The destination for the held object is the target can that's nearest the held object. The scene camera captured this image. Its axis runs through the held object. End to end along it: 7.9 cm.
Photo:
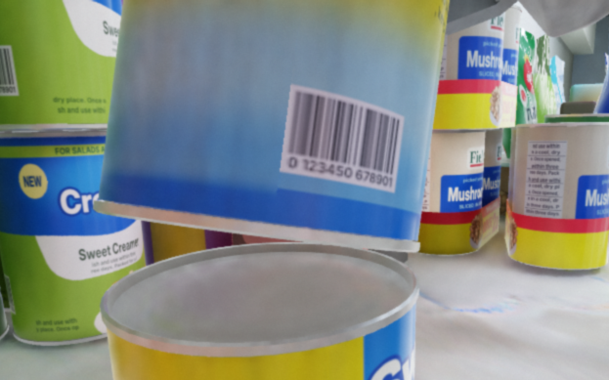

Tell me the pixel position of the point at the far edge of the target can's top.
(265, 241)
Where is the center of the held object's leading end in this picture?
(265, 231)
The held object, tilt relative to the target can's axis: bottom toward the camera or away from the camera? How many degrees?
11° toward
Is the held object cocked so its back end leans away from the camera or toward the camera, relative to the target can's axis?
Away
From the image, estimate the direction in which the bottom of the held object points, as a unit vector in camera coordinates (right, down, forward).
[-0.13, 0.99, 0.01]
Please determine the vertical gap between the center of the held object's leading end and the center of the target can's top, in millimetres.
11.9
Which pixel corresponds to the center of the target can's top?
(267, 278)
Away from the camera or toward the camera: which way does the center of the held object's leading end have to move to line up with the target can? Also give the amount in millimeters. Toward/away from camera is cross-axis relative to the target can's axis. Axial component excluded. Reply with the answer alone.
0.0 mm
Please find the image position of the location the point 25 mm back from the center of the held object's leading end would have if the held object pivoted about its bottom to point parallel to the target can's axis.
(259, 126)
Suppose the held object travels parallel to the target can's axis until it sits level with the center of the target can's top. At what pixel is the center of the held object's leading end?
(267, 278)
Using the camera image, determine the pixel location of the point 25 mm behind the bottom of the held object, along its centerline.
(278, 129)
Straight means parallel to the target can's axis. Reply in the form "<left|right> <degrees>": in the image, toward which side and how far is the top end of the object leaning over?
right 10
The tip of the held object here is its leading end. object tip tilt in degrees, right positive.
-10
